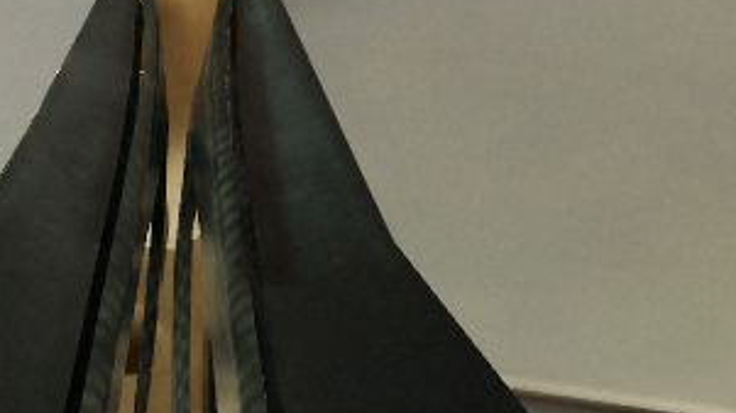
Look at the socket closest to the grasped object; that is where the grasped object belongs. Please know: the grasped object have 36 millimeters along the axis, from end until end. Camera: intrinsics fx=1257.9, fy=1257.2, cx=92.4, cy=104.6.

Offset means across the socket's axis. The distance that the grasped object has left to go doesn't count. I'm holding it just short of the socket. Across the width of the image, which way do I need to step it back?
To the left.

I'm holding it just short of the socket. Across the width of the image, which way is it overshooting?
To the right.

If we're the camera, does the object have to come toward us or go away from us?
toward us

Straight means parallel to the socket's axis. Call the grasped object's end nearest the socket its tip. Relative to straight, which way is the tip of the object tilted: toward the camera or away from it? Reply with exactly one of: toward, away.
toward
